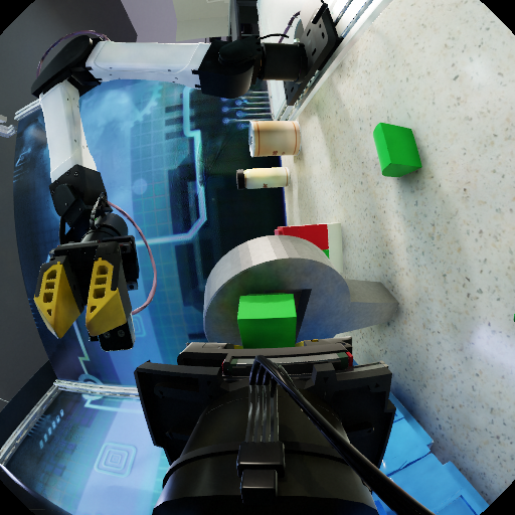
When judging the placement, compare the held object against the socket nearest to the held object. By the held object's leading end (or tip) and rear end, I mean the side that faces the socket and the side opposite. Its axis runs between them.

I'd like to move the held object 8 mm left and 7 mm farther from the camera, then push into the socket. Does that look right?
Not yet. That move goes the wrong way. Tilt the held object's rear end 9.8° right, pivoting on its leading end. Roll it 10.0° clockwise, as seen from its rear end. Move the held object 8 mm right and 7 mm farther from the camera. Then slide it straight in.
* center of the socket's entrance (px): (280, 324)
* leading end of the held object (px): (268, 324)
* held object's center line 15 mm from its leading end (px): (269, 341)
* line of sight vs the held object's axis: 48.3°
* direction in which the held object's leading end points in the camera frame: [0.02, -0.53, 0.85]
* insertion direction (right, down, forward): [-0.14, -0.50, 0.86]
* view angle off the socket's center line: 48.4°
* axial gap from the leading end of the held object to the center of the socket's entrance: 3 mm
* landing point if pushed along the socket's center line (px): (268, 321)
